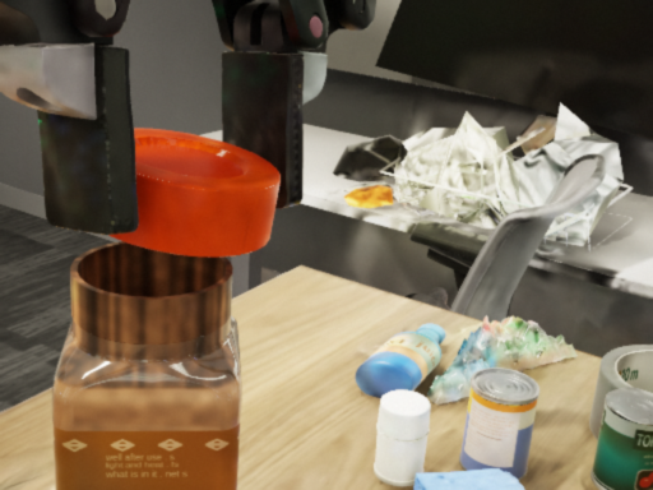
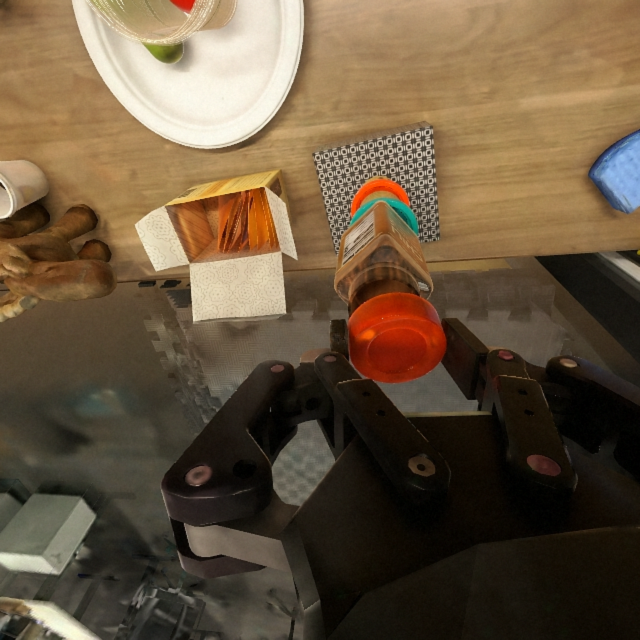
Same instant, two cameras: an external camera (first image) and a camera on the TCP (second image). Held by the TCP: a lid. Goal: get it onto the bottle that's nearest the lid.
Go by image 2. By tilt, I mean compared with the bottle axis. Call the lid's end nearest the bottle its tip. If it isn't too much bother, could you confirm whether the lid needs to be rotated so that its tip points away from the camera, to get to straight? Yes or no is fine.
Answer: Yes
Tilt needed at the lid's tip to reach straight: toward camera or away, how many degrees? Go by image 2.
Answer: Away, 7°
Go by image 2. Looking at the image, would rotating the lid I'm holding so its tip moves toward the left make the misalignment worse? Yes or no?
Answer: Yes
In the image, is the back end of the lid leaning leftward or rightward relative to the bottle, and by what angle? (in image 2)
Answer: Rightward, 5°
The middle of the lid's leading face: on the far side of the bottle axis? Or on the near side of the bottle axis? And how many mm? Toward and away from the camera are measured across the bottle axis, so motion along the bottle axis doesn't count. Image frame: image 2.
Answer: far side, 4.2 mm
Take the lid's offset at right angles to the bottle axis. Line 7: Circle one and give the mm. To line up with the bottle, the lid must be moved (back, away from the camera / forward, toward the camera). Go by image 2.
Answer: Forward, toward the camera, 4.2 mm
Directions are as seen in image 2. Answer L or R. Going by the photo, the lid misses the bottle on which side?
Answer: R
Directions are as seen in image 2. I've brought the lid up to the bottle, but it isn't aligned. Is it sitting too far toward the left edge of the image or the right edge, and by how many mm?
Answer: The right edge, 3.0 mm
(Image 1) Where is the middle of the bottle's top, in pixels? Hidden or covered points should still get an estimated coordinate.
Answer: (152, 267)
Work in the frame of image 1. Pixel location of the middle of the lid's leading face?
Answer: (174, 218)
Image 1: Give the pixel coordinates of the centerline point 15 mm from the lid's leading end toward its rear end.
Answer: (185, 157)
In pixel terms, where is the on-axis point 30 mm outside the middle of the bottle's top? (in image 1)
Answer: (152, 143)
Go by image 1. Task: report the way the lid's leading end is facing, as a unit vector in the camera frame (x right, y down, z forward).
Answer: [-0.22, 0.92, 0.33]
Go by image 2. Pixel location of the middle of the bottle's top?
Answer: (384, 309)
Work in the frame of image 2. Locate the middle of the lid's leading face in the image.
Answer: (392, 329)
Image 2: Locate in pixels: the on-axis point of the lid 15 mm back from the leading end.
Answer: (397, 351)
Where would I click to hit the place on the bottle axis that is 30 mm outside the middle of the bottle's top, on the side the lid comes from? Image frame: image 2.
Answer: (387, 345)
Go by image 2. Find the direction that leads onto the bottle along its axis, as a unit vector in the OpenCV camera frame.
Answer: [0.11, -0.55, 0.83]
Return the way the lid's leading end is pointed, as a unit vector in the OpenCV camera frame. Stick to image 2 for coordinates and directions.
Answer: [0.00, -0.64, 0.77]
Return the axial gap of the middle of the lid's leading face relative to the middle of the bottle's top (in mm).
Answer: 12.2 mm
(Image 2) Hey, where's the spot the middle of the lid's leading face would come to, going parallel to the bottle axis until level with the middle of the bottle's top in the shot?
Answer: (390, 316)
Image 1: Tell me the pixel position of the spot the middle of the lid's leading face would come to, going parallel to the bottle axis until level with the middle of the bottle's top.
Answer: (174, 267)
